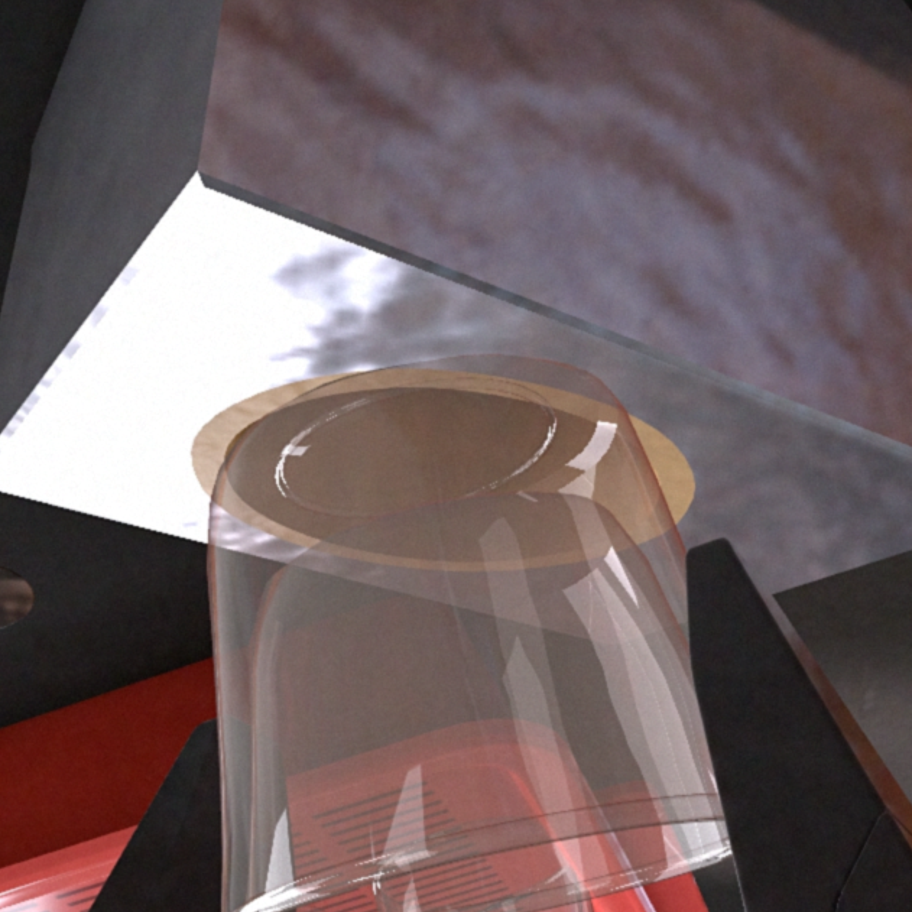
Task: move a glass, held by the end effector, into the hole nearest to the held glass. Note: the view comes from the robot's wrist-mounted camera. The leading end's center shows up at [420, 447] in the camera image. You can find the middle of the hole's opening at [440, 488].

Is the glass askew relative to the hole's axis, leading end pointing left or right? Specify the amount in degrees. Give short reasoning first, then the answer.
Leading end at [420, 447]
30 mm back along its center line: [473, 713]
If it were straight, that would be at [400, 719]
The difference has a component of 71.8 px right
At about 10.0 px/mm, that's 71.8 / 10.0 = 7.2 mm
Its back end leans asin(7.2 / 30) = 14° that way, so its leading end points left
=> Left, 14°
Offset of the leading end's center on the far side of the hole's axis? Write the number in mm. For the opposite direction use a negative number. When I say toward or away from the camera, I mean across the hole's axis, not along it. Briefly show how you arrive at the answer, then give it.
Leading end at [420, 447], hole at [440, 488]
Gap along the axis ≈ 5.9 mm
Pushed straight in, it lands at [424, 399]
Its miss has a component of 87.6 px closer to the camera
Scale that way ≈ 3.5 px/mm
Offset = 87.6 / 3.5 = 25.0 mm
=> -25.0
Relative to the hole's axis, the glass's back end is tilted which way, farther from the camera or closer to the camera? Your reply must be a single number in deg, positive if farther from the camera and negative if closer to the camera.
-2
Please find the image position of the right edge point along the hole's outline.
[659, 503]
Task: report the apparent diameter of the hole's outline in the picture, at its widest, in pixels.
436 px
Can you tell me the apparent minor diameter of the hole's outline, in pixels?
171 px
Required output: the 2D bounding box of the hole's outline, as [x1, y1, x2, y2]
[225, 387, 660, 561]
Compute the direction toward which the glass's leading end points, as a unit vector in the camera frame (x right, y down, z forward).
[-0.17, -0.91, 0.38]
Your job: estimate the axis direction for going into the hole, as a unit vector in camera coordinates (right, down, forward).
[0.07, -0.93, 0.36]
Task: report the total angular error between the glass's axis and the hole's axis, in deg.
14°
